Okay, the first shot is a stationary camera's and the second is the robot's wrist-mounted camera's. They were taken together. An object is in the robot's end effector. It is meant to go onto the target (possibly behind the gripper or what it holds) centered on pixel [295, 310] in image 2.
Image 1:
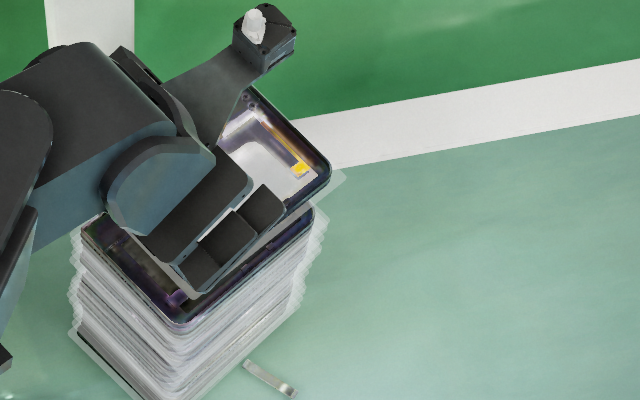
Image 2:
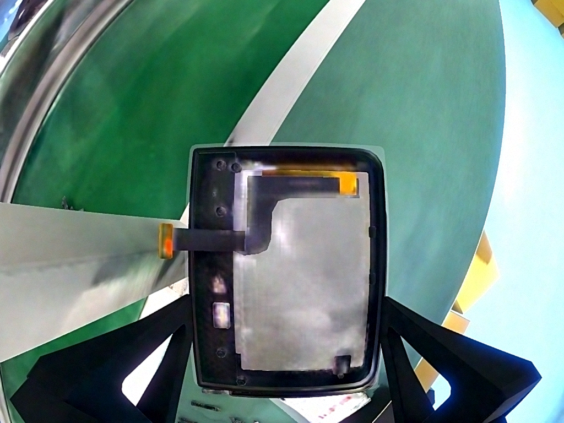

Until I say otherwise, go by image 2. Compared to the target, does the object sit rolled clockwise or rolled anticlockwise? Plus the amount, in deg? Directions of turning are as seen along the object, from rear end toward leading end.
clockwise, 1°
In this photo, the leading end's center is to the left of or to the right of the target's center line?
left
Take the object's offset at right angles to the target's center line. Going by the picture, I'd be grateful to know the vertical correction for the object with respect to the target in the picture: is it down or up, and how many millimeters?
Down, 20.7 mm
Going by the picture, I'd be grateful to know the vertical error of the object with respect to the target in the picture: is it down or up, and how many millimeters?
Up, 20.7 mm
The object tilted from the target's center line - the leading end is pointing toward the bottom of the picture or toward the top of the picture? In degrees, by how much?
down, 1°
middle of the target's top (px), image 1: [196, 215]
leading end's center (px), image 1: [217, 181]
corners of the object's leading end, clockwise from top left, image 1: [82, 185], [240, 72], [348, 177], [193, 301]
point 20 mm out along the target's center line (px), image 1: [198, 200]
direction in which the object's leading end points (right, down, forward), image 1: [-0.15, 0.47, 0.87]
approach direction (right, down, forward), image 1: [-0.13, 0.47, 0.87]
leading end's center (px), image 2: [287, 277]
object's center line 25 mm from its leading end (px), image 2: [288, 288]
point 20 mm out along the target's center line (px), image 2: [297, 323]
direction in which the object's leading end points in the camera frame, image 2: [0.00, 0.09, 1.00]
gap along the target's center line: 12.5 mm
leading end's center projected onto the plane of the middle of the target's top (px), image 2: [287, 272]
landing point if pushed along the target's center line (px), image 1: [216, 191]
